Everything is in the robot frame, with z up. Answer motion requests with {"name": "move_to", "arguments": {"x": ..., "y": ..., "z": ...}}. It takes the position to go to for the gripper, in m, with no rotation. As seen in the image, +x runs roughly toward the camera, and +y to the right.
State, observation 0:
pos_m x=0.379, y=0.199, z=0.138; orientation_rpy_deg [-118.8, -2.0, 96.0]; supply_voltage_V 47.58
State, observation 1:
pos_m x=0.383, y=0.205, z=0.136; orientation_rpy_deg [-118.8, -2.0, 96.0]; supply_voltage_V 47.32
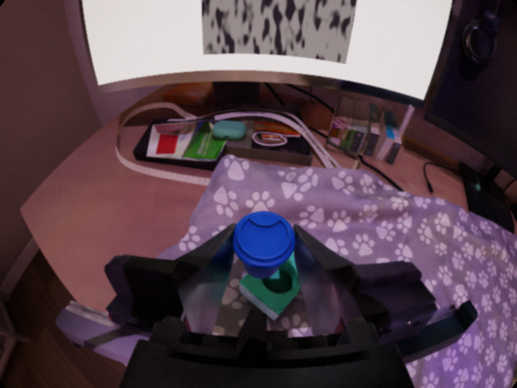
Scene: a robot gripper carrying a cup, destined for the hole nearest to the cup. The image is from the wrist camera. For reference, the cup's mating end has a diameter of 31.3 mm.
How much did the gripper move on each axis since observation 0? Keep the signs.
x=0.004, y=0.006, z=-0.002
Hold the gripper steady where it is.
{"name": "move_to", "arguments": {"x": 0.383, "y": 0.205, "z": 0.136}}
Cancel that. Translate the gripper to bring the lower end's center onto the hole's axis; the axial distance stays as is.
{"name": "move_to", "arguments": {"x": 0.376, "y": 0.224, "z": 0.136}}
